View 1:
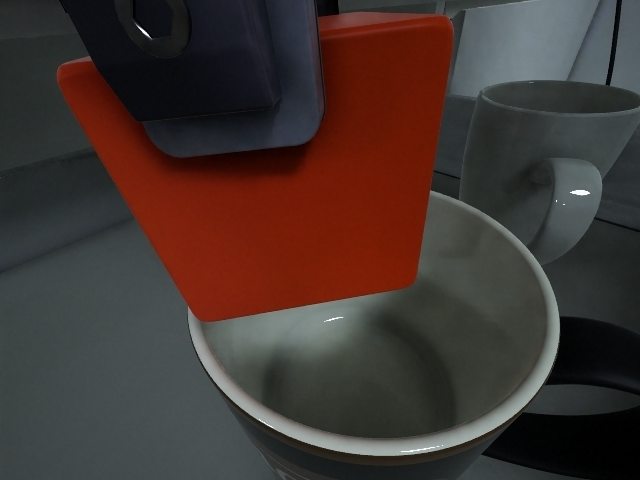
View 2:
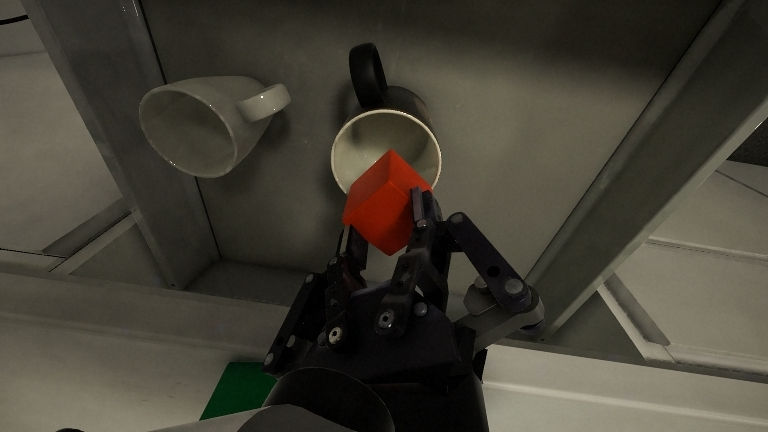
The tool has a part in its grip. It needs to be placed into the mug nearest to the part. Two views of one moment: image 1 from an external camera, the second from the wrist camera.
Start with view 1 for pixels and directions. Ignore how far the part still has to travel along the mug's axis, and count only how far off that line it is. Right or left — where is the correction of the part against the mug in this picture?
Right
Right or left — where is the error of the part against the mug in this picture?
Left
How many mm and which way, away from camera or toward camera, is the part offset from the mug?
6.3 mm away from the camera.
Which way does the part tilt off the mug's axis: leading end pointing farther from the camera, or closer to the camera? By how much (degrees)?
0 degrees
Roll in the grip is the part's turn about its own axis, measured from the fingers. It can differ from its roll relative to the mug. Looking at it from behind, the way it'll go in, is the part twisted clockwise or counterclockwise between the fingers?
counterclockwise
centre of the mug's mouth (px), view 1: (359, 256)
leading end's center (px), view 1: (299, 240)
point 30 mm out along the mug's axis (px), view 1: (363, 150)
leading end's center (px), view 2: (391, 186)
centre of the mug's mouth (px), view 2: (385, 166)
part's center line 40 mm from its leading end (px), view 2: (390, 215)
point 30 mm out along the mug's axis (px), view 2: (382, 185)
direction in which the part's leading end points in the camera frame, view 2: [0.04, -0.62, 0.79]
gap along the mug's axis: 1.7 mm
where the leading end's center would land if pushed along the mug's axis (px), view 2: (391, 185)
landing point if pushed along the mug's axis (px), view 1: (299, 245)
